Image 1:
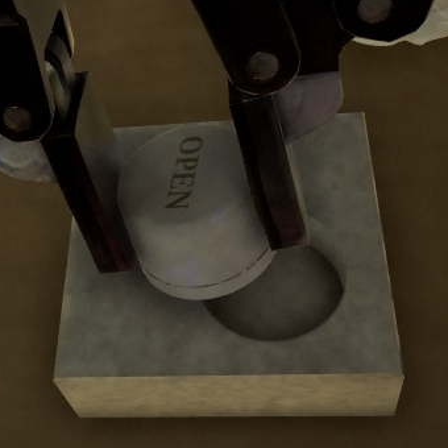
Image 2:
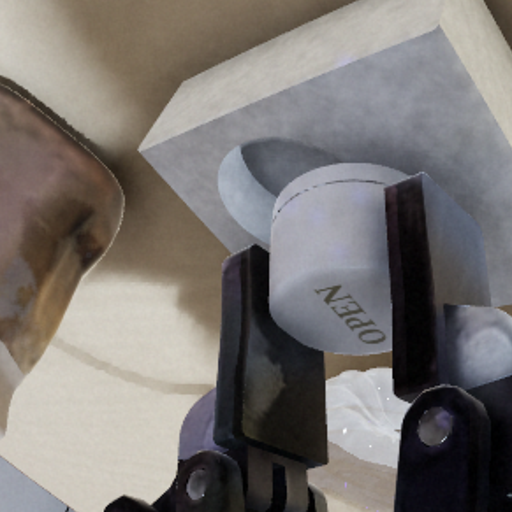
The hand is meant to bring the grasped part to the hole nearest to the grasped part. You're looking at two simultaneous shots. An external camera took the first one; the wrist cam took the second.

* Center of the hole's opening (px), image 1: [269, 270]
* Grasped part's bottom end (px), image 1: [208, 240]
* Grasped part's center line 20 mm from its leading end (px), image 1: [185, 176]
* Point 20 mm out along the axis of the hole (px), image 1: [266, 222]
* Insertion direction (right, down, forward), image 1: [0.16, 0.59, 0.79]
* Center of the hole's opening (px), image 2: [293, 200]
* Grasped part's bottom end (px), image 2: [355, 219]
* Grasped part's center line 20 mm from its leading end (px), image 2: [353, 310]
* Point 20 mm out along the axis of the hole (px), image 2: [260, 276]
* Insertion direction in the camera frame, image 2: [0.25, -0.71, 0.66]
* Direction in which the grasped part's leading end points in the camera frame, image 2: [0.03, -0.79, 0.62]
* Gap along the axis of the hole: 4.0 mm
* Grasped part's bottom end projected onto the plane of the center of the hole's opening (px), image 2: [360, 204]
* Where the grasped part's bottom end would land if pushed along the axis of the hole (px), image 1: [210, 249]
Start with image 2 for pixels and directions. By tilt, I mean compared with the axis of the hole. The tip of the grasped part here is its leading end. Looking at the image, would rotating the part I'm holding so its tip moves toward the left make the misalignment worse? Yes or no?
Yes
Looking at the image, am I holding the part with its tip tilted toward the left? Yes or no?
Yes
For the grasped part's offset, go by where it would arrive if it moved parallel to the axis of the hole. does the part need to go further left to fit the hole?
yes
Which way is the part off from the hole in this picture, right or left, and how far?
Right, 12.5 mm
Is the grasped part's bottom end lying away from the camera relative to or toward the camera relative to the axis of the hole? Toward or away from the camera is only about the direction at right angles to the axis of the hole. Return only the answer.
Toward
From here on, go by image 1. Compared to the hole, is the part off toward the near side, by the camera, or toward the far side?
Toward the far side, 6.7 mm.
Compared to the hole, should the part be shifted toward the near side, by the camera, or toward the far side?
Toward the near side, 6.7 mm.
